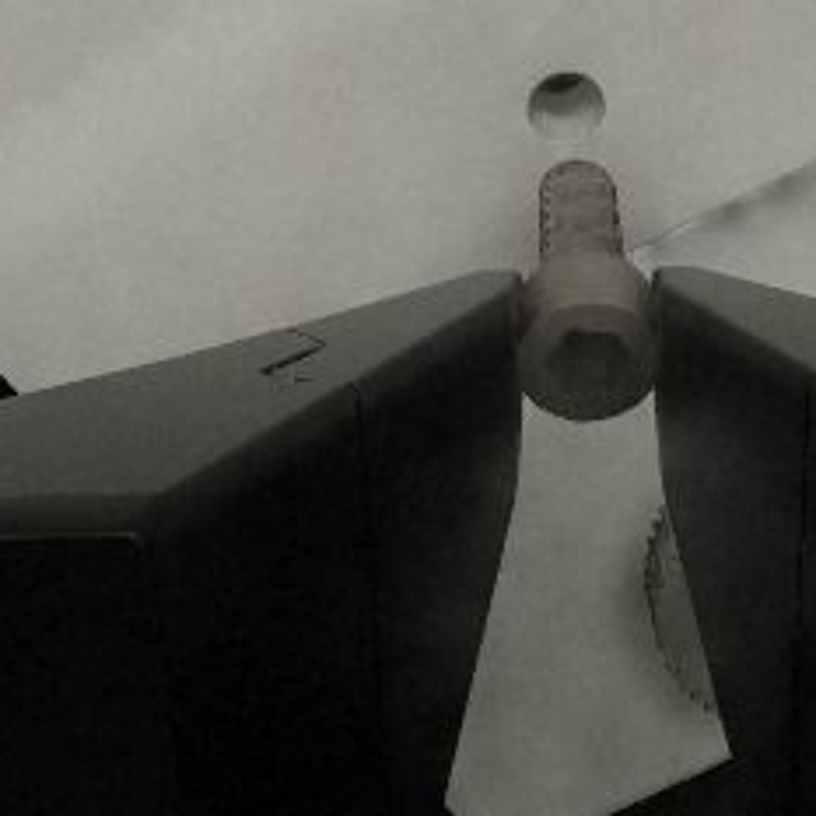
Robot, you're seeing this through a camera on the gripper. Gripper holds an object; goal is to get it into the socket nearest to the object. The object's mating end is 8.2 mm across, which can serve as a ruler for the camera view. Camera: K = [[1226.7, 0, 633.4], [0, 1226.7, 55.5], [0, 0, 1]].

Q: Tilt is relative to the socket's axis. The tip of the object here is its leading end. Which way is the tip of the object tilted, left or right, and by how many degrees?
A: Right, 4 degrees

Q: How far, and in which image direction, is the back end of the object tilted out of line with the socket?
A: 4° to the left

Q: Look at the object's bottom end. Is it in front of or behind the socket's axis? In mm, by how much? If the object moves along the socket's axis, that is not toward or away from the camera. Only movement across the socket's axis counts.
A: behind, 1.6 mm

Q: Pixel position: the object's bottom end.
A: (577, 192)

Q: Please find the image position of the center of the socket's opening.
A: (566, 108)

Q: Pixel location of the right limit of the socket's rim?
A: (604, 99)

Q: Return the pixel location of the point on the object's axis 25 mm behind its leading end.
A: (587, 339)

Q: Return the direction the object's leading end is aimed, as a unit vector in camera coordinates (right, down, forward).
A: [-0.08, -0.41, 0.91]

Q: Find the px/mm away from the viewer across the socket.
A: 7.6

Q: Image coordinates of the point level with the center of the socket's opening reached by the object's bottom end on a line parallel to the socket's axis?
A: (561, 122)

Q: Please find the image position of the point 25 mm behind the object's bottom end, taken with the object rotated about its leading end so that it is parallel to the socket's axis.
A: (609, 335)
